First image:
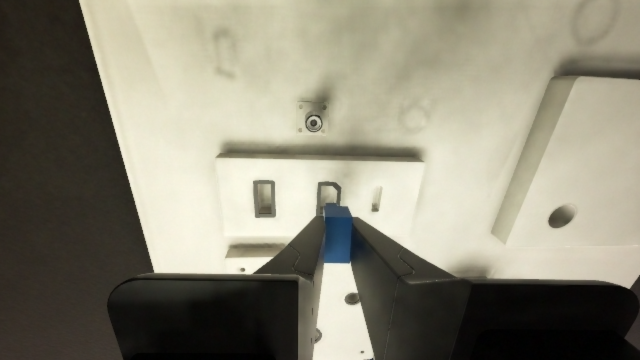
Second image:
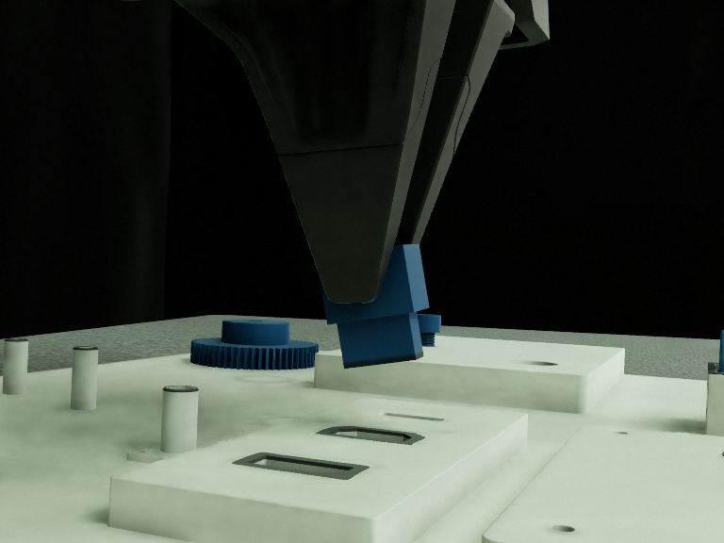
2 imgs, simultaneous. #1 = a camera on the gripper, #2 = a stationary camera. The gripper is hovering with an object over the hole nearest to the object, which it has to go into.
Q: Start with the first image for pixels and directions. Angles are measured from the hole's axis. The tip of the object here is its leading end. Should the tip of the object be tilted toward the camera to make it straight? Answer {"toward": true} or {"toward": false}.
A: {"toward": true}

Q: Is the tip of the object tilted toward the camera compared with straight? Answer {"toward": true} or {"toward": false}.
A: {"toward": false}

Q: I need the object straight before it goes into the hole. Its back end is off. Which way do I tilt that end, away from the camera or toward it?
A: Away from the camera.

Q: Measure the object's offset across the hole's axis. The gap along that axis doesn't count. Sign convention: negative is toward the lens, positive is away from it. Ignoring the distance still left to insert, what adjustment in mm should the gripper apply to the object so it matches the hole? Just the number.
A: -2.4

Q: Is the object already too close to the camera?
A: No
